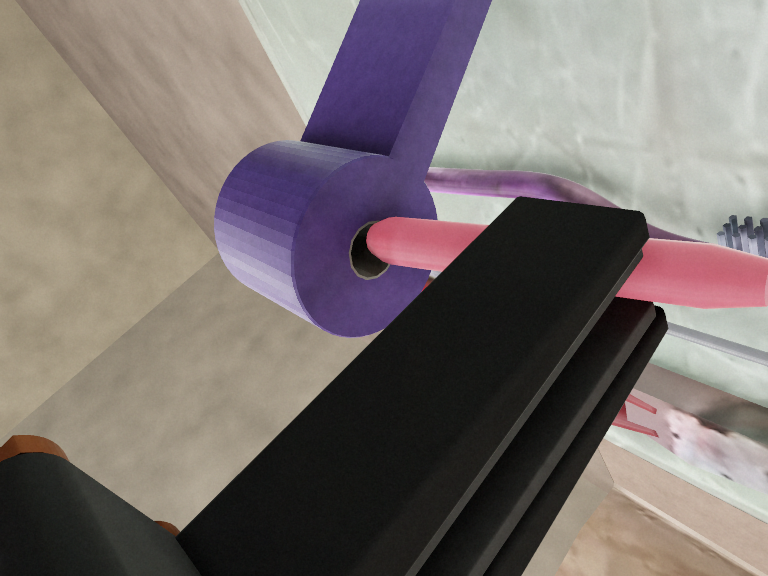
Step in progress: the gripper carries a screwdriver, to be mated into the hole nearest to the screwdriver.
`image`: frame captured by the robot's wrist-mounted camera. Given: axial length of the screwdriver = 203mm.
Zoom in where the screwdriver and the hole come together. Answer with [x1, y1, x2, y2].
[310, 180, 470, 340]
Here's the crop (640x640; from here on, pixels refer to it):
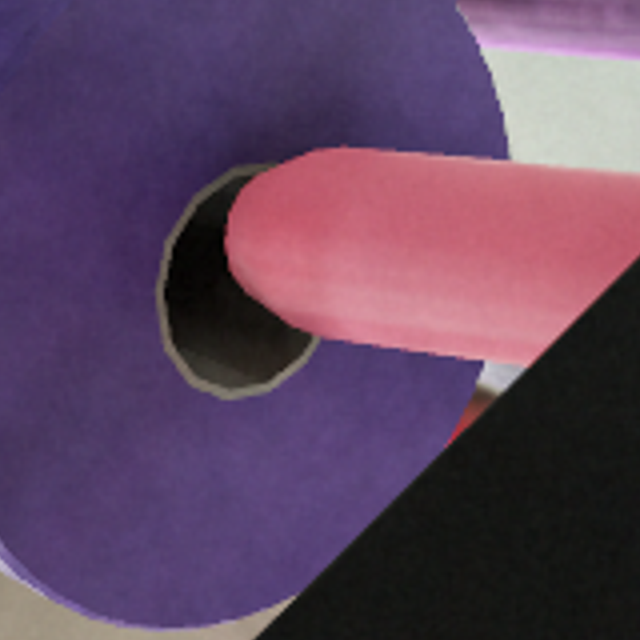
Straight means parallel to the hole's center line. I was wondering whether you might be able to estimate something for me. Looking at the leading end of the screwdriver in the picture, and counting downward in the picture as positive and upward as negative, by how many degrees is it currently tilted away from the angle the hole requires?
+8°
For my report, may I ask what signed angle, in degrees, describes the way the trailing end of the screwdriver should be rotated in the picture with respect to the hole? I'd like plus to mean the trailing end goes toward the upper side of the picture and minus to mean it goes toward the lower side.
-8°
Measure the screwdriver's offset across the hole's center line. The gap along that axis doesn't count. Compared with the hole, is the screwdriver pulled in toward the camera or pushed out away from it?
Pulled in
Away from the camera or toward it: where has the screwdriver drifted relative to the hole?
Toward it
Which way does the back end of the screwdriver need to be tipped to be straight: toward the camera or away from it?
The back end needs to be tipped toward the camera.
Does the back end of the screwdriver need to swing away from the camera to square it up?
No
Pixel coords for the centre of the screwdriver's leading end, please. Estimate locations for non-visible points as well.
(271, 234)
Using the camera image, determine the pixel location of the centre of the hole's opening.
(252, 281)
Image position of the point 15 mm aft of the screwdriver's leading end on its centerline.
(486, 263)
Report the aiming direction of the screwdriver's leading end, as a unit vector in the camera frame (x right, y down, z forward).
[-0.71, -0.15, 0.68]
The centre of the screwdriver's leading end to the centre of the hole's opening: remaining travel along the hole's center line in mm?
1 mm
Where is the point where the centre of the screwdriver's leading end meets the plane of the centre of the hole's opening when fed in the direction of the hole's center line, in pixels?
(254, 229)
